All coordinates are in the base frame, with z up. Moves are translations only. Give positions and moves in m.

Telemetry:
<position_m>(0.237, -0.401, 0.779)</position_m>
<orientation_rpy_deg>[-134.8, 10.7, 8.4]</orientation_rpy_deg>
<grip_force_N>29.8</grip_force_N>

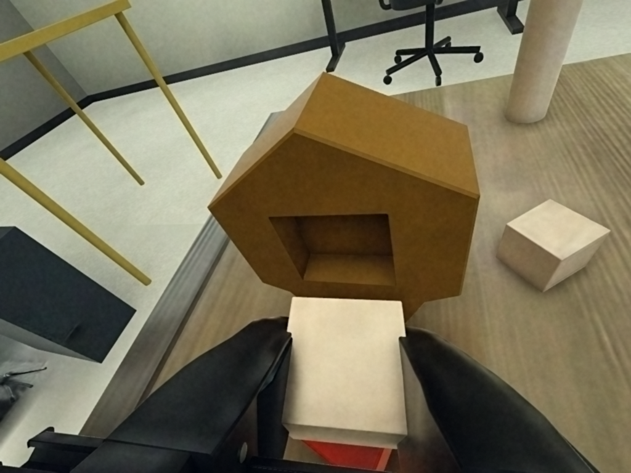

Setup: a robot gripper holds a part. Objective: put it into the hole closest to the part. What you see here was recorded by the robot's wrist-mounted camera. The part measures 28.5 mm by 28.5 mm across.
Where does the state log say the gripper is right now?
(0.237, -0.401, 0.779)
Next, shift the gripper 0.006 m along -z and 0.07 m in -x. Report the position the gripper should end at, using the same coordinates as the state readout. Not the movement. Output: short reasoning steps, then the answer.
Now at (0.237, -0.401, 0.779)
Move by (-0.070, 0.000, -0.006)
x: 0.237 - 0.070 = 0.167
y: -0.401 + 0.000 = -0.401
z: 0.779 - 0.006 = 0.773
Answer: (0.167, -0.401, 0.773)
